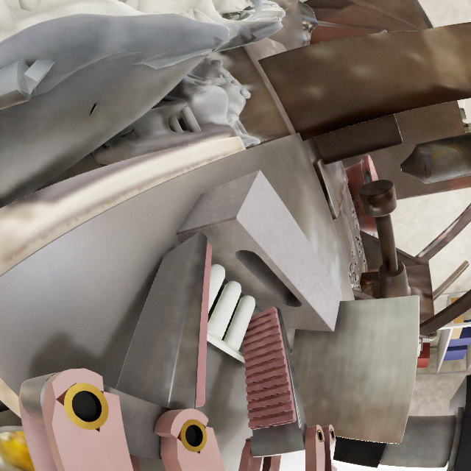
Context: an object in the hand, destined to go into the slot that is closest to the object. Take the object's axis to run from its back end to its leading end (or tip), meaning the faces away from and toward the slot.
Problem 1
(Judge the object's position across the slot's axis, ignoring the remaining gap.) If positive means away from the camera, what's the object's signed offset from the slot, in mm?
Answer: +6.0 mm
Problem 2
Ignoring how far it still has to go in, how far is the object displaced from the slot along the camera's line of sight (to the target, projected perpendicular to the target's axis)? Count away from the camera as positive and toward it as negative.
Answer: +6.0 mm
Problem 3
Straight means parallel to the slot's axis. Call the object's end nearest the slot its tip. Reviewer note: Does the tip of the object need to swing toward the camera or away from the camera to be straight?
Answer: The tip needs to swing 5.6° toward the camera.
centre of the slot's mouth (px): (272, 283)
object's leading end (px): (227, 276)
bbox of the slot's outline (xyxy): [235, 249, 301, 306]
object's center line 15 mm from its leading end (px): (215, 303)
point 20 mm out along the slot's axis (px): (258, 323)
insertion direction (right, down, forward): [0.36, -0.76, 0.54]
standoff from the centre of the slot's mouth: 2.4 mm
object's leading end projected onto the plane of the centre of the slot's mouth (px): (229, 272)
